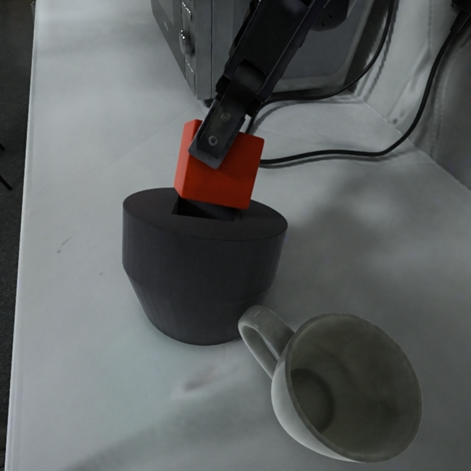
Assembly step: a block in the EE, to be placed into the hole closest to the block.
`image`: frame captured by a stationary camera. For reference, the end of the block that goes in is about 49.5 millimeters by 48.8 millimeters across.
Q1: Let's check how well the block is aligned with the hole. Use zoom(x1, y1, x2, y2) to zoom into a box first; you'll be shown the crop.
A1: zoom(150, 120, 290, 260)
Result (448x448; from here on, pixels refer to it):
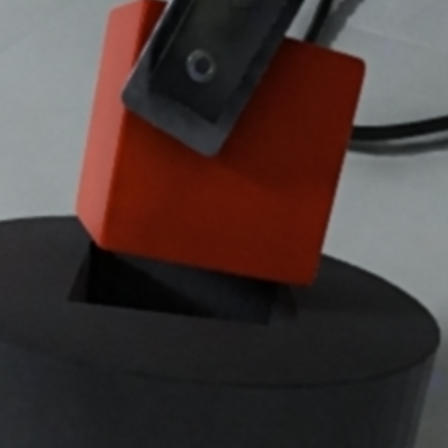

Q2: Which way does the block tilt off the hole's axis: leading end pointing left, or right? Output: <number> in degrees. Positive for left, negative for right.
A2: 5

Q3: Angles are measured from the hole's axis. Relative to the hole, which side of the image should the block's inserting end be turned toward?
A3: Right

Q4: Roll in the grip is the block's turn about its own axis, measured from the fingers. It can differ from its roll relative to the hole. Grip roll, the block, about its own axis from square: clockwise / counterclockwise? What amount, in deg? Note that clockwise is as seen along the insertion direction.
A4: counterclockwise, 11°

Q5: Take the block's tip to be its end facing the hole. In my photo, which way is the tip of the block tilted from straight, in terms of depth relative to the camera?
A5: Toward the camera

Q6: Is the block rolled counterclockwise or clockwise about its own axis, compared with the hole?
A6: counterclockwise

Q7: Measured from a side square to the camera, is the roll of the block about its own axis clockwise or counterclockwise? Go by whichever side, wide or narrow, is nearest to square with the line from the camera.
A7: counterclockwise

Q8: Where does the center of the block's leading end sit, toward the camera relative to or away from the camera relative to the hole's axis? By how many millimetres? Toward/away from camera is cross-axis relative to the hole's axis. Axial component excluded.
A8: away, 1.9 mm
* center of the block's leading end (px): [186, 248]
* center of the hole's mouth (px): [187, 280]
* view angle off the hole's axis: 73°
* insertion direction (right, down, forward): [-0.16, 0.92, 0.36]
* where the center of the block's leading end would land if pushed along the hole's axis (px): [182, 278]
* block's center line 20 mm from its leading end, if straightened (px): [196, 164]
